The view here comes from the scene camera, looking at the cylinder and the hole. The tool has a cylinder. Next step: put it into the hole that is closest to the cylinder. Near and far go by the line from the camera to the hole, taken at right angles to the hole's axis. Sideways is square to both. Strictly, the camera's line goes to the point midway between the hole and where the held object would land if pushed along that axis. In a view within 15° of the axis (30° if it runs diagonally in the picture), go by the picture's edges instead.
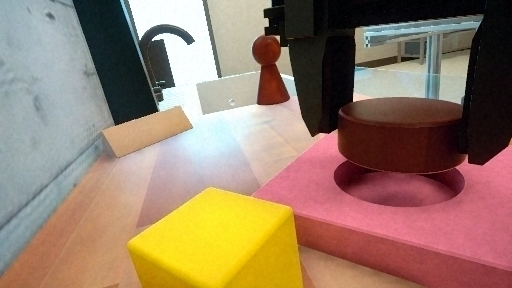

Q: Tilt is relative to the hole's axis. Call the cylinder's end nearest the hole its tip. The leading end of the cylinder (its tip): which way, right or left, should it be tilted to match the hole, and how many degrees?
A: Right, 4°
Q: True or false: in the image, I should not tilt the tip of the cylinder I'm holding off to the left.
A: True
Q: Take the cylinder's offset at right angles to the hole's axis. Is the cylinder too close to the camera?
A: No.
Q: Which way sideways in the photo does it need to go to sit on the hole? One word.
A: left
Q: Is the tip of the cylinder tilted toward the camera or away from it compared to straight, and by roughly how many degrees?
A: Toward the camera, 2°
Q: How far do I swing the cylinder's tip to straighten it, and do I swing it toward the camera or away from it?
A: 2°, away from the camera
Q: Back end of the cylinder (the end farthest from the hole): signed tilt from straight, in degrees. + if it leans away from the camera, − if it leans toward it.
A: 2°
